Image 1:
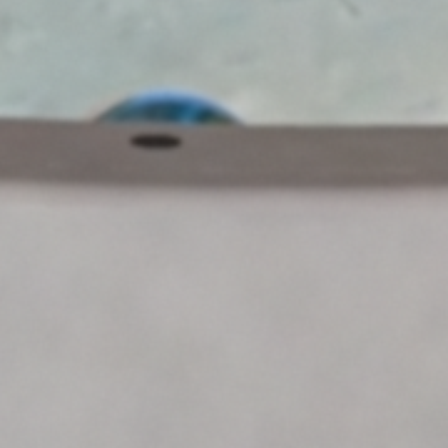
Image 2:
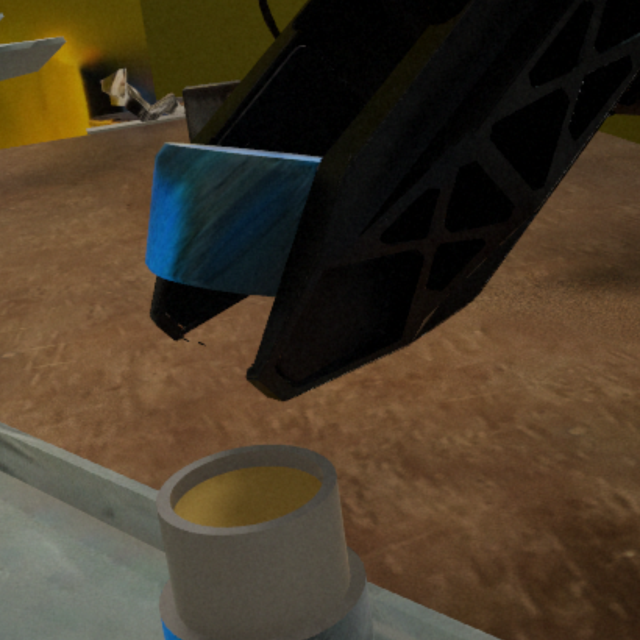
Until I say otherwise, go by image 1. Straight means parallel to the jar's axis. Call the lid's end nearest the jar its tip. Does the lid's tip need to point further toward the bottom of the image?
Yes

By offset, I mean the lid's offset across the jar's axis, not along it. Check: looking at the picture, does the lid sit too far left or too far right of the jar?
Too far right

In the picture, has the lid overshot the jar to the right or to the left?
It has overshot to the right.

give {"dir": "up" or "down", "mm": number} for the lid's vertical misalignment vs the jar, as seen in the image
{"dir": "down", "mm": 9.2}

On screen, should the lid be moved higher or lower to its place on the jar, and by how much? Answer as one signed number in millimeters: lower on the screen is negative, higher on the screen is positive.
+9.2 mm
